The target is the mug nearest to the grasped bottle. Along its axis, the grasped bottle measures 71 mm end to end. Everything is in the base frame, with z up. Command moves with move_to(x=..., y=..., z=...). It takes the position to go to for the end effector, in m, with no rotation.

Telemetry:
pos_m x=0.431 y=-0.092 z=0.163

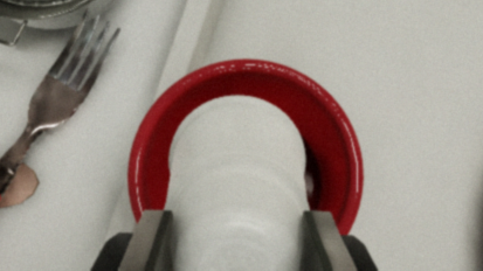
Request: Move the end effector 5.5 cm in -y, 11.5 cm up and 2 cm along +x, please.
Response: move_to(x=0.451, y=-0.147, z=0.278)
